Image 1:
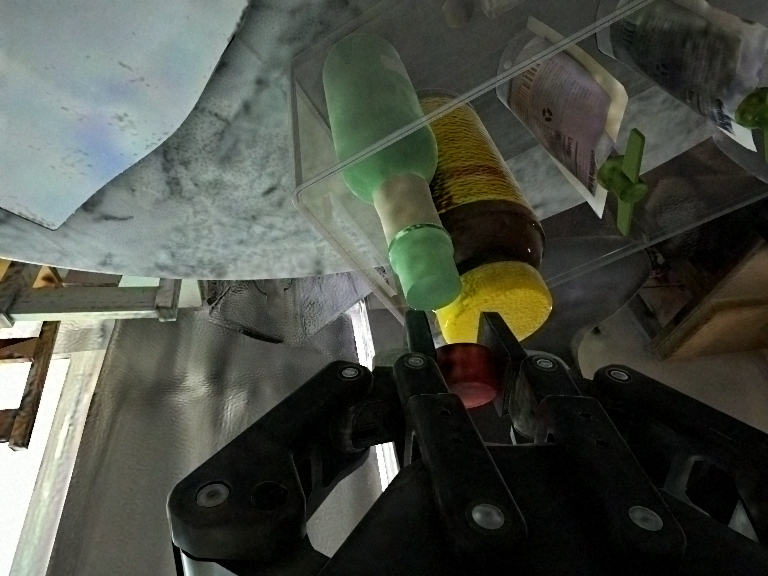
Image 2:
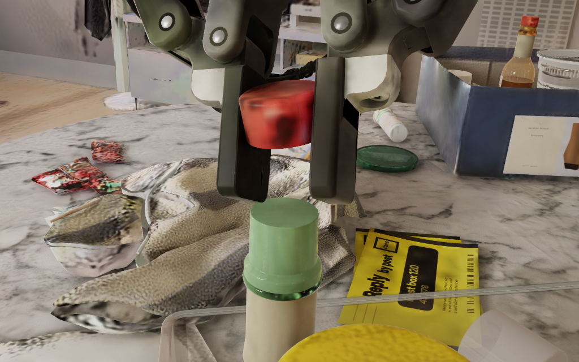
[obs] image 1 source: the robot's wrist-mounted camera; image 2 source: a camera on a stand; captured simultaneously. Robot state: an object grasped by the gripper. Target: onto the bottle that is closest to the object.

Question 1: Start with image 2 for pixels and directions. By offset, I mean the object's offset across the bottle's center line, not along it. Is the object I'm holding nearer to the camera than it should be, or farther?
It's nearer than it should be.

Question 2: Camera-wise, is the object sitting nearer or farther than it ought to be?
nearer

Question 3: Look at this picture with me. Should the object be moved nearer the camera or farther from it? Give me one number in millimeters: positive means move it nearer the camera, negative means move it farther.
-4.0 mm

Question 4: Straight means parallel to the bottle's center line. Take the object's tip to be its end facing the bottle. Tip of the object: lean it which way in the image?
Left

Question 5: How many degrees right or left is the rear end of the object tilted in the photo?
9° left.

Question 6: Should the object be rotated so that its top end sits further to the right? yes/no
yes
